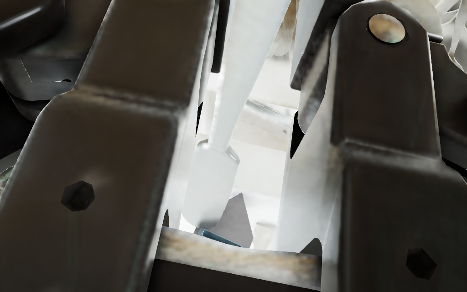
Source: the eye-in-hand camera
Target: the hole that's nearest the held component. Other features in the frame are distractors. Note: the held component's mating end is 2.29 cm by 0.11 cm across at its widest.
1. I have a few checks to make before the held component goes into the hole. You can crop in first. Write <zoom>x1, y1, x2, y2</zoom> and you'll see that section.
<zoom>110, 140, 250, 280</zoom>
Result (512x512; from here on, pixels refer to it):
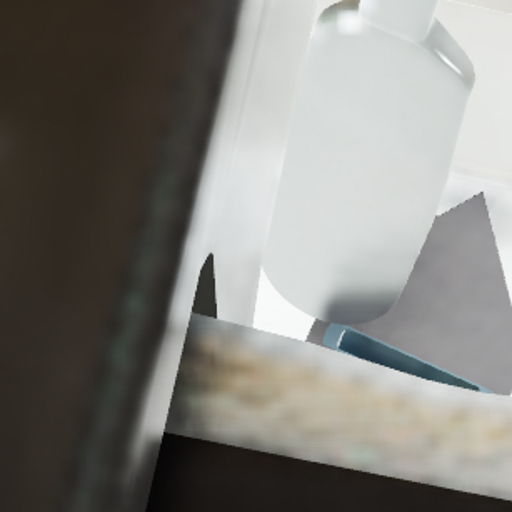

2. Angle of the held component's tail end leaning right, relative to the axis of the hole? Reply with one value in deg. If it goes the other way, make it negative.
0

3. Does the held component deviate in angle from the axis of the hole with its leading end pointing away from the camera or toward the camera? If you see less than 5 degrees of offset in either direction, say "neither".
neither

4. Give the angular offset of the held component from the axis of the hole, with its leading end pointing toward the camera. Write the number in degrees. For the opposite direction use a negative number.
1

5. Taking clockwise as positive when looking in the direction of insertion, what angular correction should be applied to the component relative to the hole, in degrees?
2°

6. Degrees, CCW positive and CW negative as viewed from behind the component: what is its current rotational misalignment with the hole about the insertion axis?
2°

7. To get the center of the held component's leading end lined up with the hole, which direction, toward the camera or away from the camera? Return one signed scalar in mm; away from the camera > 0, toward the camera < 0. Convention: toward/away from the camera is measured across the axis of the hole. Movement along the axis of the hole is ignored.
0

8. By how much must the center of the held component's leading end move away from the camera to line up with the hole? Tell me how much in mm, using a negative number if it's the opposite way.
0

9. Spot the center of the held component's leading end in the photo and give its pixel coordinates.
(314, 315)

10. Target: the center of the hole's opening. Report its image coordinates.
(408, 367)

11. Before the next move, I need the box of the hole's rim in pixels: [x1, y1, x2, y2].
[335, 326, 481, 409]

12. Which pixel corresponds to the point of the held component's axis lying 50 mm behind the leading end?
(351, 200)

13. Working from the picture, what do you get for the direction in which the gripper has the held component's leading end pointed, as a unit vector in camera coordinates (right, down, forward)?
[-0.18, 0.49, 0.85]

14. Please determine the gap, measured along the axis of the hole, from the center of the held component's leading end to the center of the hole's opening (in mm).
6 mm

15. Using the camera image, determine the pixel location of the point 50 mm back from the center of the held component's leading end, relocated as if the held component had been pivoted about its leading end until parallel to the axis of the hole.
(348, 203)

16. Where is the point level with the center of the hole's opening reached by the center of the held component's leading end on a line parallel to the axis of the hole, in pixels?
(311, 325)

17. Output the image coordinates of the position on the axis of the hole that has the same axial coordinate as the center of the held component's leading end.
(413, 358)
